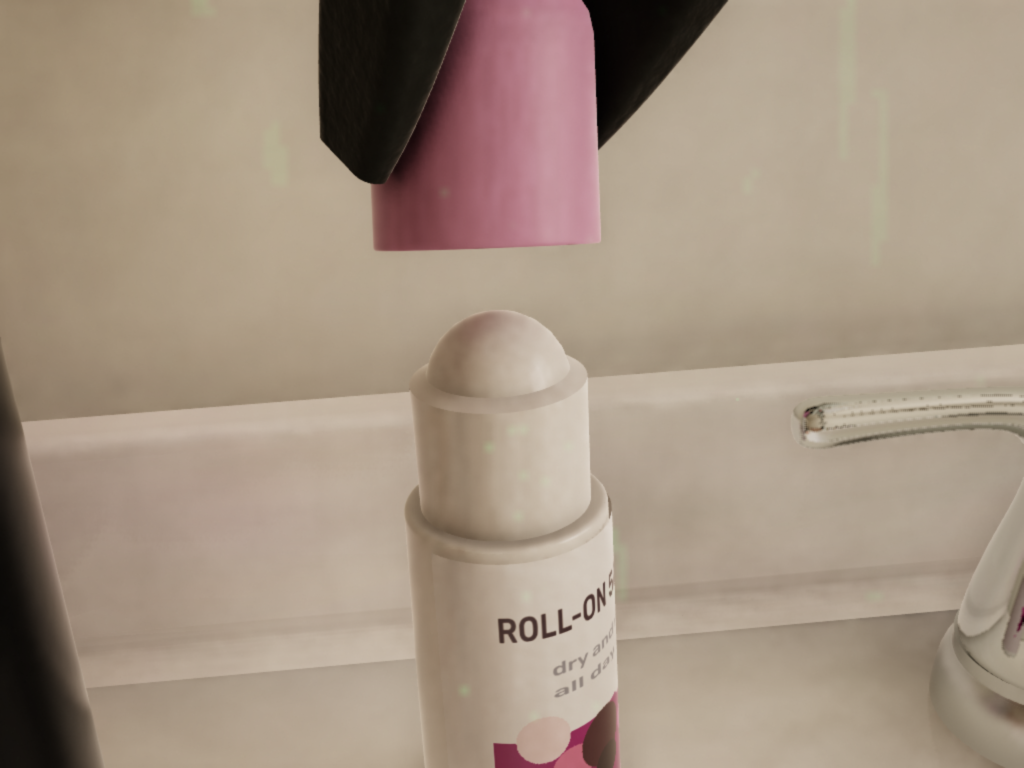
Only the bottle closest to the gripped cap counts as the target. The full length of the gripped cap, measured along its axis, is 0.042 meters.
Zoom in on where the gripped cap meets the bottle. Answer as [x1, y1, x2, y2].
[260, 0, 670, 410]
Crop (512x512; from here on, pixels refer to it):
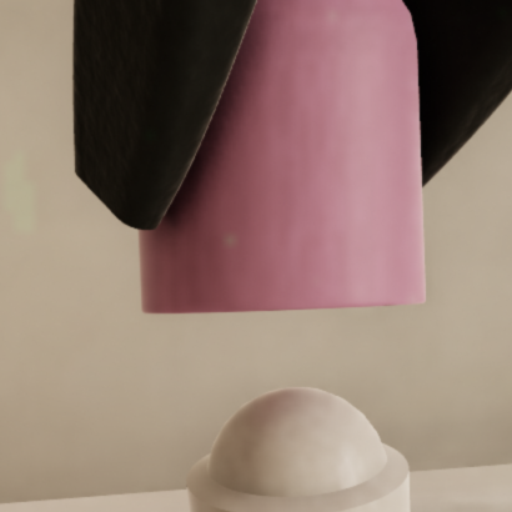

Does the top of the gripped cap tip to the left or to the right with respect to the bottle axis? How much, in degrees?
Right, 1°

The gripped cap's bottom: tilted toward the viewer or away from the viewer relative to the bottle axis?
Toward

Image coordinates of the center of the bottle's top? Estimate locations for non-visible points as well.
[292, 392]

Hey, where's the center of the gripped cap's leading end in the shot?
[284, 308]

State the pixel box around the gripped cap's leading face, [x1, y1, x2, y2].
[142, 302, 425, 314]

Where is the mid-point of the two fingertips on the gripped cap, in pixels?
[261, 173]

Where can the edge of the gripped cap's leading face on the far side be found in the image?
[283, 306]

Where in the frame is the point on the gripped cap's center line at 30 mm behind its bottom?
[274, 70]

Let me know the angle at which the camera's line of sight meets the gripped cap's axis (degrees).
89°

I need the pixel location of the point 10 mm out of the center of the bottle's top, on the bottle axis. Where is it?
[288, 320]

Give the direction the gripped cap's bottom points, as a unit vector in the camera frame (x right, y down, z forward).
[0.04, 0.99, 0.14]

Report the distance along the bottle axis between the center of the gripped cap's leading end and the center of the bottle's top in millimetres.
11.7 mm

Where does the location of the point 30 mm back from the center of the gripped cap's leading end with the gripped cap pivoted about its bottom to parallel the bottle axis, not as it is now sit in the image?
[269, 68]

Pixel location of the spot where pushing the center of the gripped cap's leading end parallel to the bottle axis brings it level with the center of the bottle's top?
[289, 393]
